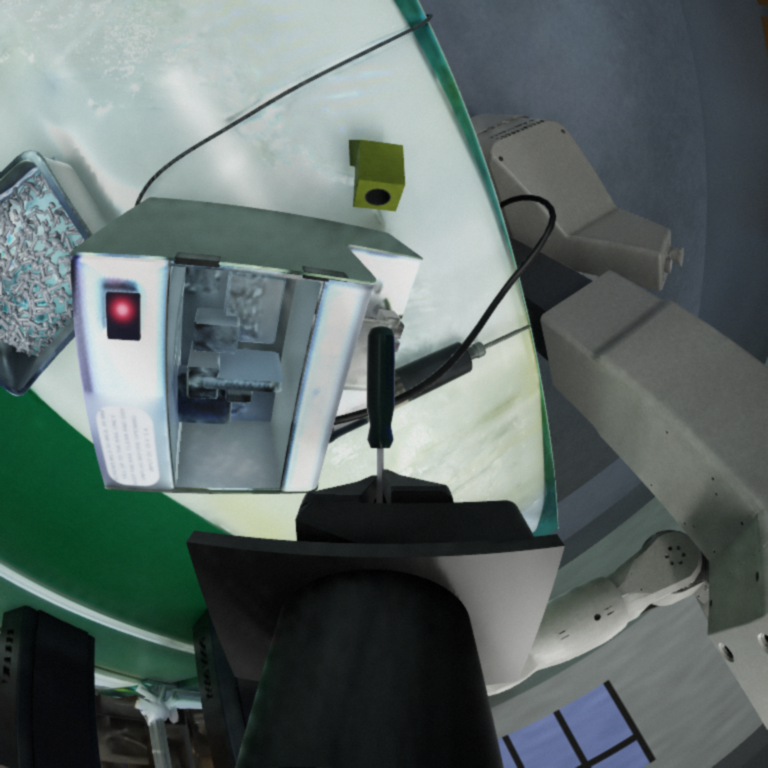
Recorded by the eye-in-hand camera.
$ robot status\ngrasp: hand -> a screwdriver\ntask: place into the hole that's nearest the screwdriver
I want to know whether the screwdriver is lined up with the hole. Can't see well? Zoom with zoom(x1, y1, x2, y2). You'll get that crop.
zoom(180, 130, 560, 510)
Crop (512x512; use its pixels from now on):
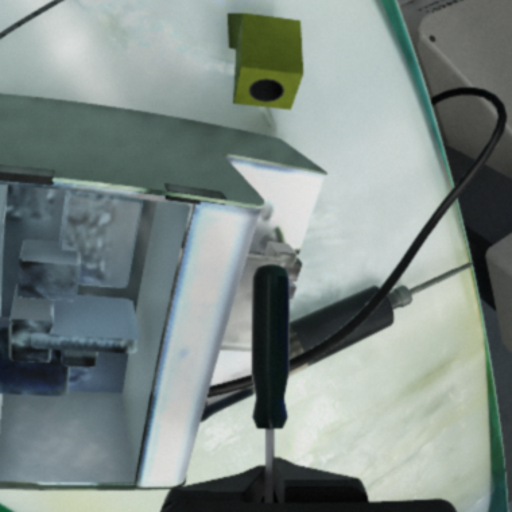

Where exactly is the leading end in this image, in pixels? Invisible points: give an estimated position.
[270, 265]

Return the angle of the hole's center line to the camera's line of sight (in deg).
48

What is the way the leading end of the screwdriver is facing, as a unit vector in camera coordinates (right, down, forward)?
[0.00, -1.00, 0.08]

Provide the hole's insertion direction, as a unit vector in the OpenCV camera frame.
[-0.01, -0.97, 0.25]

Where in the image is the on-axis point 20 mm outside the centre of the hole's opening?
[266, 124]

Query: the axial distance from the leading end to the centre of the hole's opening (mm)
87.0

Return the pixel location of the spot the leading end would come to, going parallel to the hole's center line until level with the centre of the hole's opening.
[270, 90]

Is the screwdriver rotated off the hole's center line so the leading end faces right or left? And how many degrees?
0°

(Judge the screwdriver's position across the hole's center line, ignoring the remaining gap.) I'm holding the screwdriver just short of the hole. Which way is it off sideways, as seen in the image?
Right.

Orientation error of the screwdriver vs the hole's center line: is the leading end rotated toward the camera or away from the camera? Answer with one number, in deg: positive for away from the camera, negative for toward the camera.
-10
